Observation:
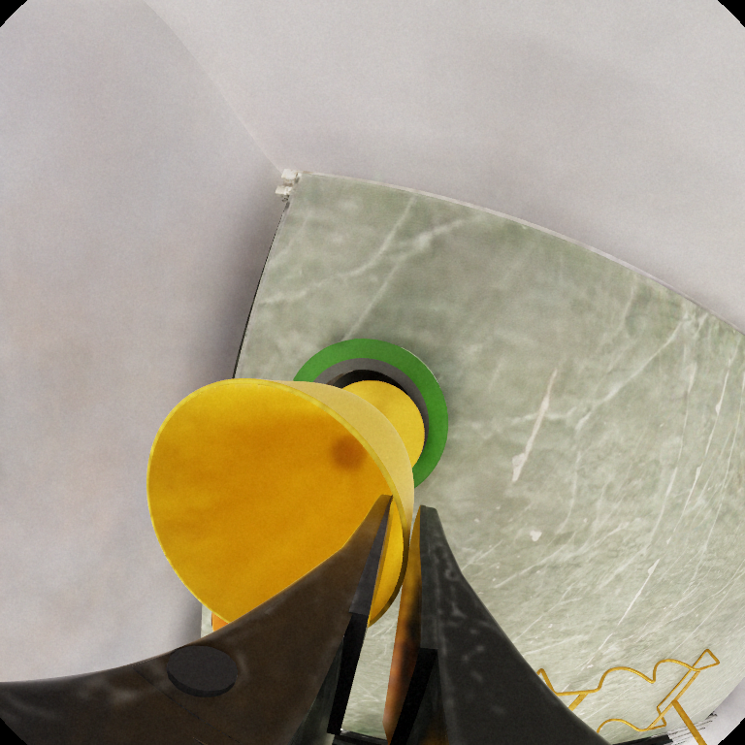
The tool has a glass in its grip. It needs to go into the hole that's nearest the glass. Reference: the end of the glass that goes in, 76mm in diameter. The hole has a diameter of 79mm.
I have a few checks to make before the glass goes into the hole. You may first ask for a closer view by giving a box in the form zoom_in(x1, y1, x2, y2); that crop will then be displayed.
zoom_in(140, 300, 510, 670)
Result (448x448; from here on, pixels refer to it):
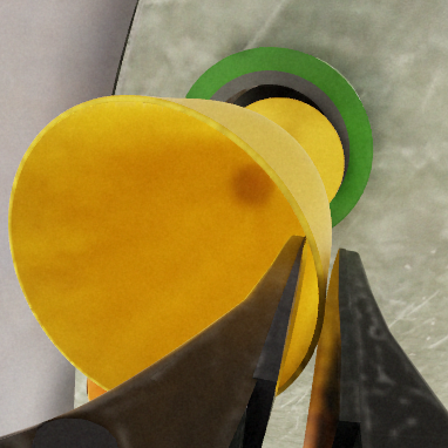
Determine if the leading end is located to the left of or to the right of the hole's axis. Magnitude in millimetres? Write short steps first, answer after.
Leading end at [279, 161], hole at [269, 150]
Gap along the axis ≈ 2.7 mm
Pushed straight in, it lands at [280, 160]
Its miss has a component of 11.1 px to the right
Scale that way ≈ 1.66 px/mm
Offset = 11.1 / 1.66 = 6.7 mm
Final answer: 6.7 mm right
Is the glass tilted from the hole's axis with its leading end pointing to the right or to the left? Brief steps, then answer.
Leading end at [279, 161]
50 mm back along its center line: [259, 179]
If it were straight, that would be at [263, 184]
The difference has a component of 4.2 px to the left
At about 2.07 px/mm, that's 4.2 / 2.07 = 2.0 mm
Its tail end leans asin(2.0 / 50) = 2° that way, so its leading end points to the right
Final answer: Right
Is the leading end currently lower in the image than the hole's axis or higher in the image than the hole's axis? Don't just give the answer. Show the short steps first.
Leading end at [279, 161], hole at [269, 150]
Gap along the axis ≈ 2.7 mm
Pushed straight in, it lands at [280, 160]
Its miss has a component of 9.9 px toward the bottom of the picture
Scale that way ≈ 1.64 px/mm
Offset = 9.9 / 1.64 = 6.0 mm
Final answer: Lower
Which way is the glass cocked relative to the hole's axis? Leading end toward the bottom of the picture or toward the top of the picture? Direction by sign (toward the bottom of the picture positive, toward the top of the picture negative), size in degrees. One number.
3
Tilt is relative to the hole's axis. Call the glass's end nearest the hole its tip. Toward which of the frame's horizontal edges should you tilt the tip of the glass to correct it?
Toward the top edge
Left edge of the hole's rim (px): [206, 148]
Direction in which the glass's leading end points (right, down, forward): [0.19, 0.00, 0.98]
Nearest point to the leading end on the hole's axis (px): [268, 151]
